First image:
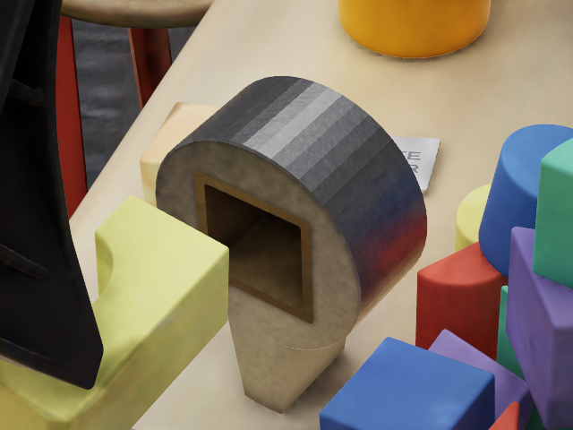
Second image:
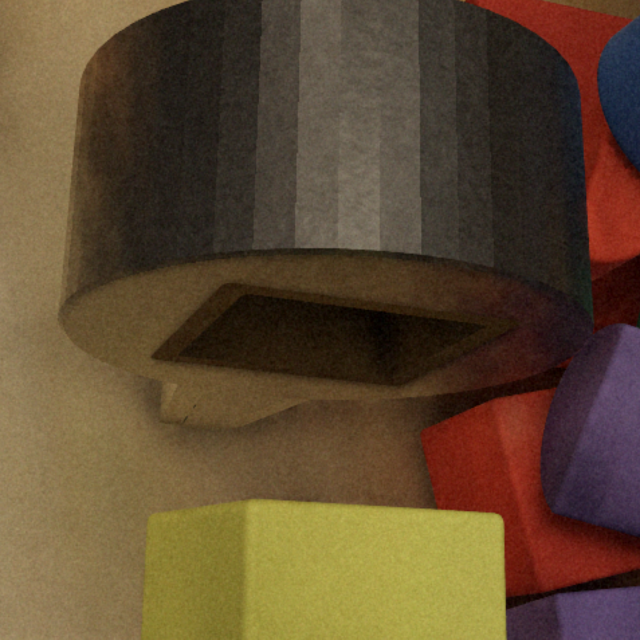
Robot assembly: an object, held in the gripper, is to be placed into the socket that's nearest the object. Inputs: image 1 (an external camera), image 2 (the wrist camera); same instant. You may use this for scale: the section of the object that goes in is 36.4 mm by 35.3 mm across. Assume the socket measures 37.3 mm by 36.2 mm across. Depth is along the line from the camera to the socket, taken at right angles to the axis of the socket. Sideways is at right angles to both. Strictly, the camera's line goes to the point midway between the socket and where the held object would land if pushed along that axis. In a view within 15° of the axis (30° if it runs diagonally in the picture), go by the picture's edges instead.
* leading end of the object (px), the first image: (181, 257)
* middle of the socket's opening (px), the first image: (253, 247)
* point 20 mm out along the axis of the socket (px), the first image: (215, 284)
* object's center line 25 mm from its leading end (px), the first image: (130, 310)
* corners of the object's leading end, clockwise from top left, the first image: (131, 192), (231, 246), (229, 321), (134, 267)
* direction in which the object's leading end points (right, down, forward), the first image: [0.56, -0.60, 0.57]
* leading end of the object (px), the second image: (318, 512)
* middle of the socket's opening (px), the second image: (324, 341)
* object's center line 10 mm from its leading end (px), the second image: (317, 589)
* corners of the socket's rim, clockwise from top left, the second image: (176, 355), (244, 293), (488, 325), (387, 379)
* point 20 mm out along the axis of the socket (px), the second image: (322, 471)
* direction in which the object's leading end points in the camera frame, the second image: [0.02, -0.96, 0.27]
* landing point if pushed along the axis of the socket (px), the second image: (321, 311)
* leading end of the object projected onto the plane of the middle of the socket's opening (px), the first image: (236, 206)
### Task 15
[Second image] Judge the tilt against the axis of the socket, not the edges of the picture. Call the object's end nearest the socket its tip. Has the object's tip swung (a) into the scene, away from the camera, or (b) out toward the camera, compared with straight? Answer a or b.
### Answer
b
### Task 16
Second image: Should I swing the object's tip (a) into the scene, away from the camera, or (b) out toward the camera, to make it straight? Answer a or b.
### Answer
a
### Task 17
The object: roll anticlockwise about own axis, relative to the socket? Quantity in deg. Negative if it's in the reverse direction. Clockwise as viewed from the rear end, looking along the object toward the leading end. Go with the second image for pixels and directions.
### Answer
-7
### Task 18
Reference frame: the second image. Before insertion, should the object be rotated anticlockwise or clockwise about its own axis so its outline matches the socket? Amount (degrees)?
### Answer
anticlockwise, 7°
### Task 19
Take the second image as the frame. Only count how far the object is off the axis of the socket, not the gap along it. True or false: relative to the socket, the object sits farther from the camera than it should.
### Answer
False
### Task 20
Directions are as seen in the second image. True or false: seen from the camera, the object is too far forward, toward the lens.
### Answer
True
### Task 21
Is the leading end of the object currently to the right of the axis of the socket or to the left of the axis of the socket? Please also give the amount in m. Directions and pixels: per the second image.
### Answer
left, 0.0004 m
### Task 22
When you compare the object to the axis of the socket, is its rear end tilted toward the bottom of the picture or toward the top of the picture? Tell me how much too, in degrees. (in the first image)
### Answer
down, 3°
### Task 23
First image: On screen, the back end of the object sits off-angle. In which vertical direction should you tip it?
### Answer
Up
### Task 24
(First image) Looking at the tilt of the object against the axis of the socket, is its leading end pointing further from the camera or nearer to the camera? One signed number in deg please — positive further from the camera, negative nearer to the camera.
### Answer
-2
